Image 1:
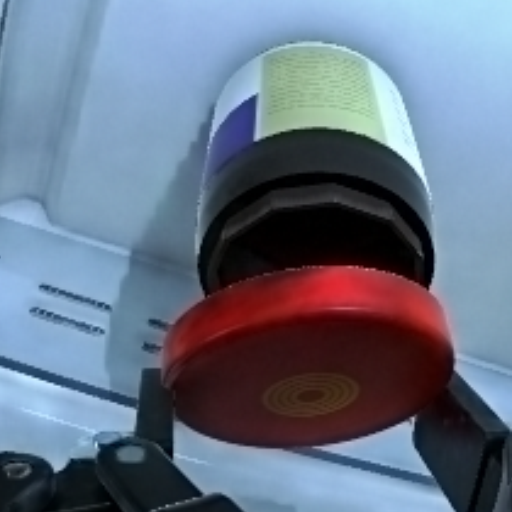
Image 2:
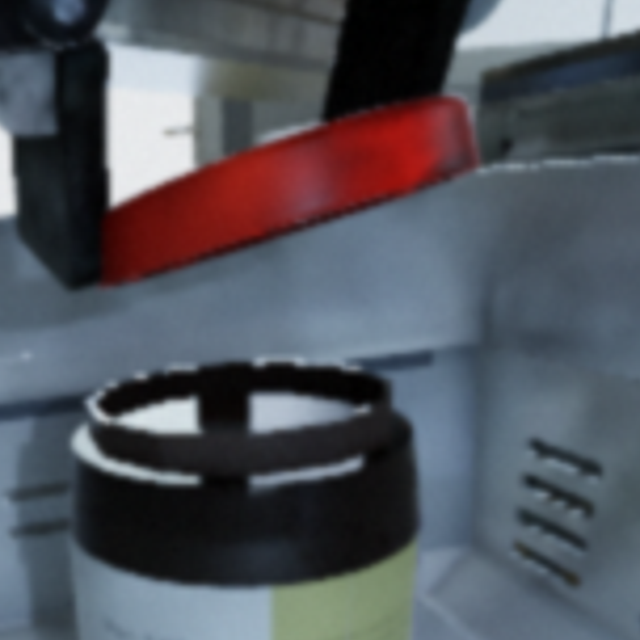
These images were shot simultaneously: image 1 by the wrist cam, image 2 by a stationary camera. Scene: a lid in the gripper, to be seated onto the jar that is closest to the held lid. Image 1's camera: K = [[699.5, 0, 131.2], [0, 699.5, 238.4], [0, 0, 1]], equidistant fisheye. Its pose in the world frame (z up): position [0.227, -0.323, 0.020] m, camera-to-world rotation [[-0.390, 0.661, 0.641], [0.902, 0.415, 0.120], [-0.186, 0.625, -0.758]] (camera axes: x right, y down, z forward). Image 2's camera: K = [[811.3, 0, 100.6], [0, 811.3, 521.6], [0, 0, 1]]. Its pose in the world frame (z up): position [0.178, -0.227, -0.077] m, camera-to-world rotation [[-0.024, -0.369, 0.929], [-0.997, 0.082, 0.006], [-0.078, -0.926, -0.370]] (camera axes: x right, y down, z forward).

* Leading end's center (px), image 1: (306, 351)
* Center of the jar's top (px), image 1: (316, 292)
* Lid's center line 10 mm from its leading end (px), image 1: (310, 391)
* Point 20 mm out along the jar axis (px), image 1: (317, 350)
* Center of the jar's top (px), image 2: (236, 390)
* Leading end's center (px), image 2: (277, 234)
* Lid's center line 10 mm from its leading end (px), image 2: (263, 174)
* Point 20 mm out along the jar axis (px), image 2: (234, 280)
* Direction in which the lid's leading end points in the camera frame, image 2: [0.29, 0.93, 0.24]
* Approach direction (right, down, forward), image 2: [0.08, 0.93, 0.37]
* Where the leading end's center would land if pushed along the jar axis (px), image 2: (277, 393)
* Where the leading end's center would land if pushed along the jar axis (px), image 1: (306, 269)
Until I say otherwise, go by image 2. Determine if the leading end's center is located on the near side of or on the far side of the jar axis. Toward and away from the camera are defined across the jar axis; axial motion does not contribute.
Near side
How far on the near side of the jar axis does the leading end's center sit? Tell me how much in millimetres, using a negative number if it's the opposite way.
4
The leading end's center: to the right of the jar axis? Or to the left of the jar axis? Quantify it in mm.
Right, 8 mm
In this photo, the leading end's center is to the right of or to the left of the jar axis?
Right
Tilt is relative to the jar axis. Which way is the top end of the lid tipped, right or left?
It's tipped left.
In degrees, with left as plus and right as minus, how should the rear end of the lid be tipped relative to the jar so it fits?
-13°
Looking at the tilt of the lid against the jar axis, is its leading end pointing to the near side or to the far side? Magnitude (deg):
Near side, 5°
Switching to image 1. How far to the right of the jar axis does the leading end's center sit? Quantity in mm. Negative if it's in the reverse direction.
-3
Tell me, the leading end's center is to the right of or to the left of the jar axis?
Left
